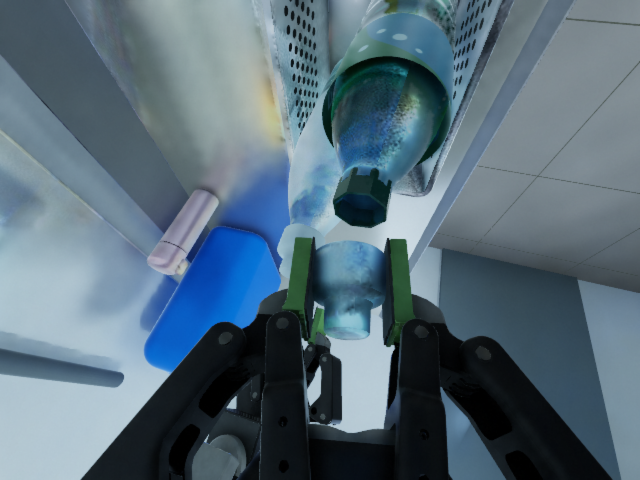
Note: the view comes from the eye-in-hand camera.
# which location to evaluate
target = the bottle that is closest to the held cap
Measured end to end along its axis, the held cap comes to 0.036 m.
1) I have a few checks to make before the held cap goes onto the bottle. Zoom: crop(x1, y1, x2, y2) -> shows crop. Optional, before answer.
crop(240, 130, 490, 380)
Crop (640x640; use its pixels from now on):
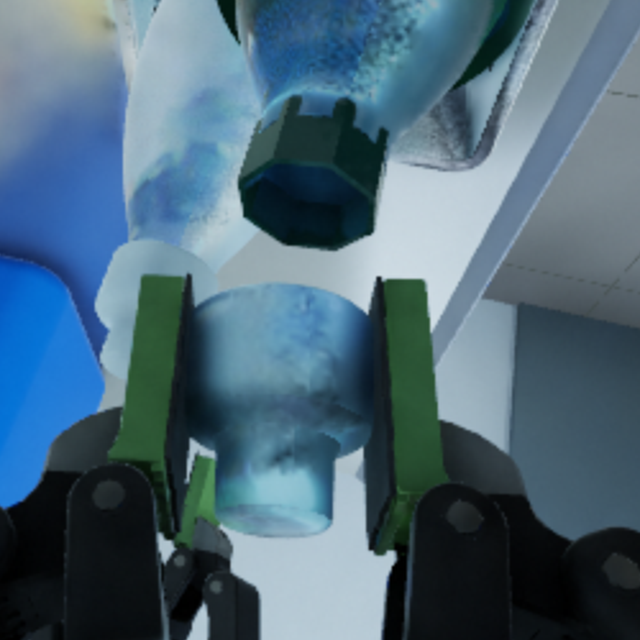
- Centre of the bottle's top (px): [305, 207]
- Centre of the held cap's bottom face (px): [279, 328]
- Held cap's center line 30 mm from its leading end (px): [273, 489]
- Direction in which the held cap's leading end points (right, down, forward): [0.09, -0.84, 0.53]
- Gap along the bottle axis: 26.1 mm
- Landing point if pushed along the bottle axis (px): [307, 220]
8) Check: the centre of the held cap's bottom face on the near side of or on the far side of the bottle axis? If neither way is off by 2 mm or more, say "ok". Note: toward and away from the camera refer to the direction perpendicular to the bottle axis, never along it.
Far side
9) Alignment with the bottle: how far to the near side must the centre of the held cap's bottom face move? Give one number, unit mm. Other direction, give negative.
3.9
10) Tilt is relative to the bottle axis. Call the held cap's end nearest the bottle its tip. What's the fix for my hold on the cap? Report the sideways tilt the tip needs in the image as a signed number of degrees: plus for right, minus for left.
11°
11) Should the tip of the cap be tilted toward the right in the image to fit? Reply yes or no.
yes
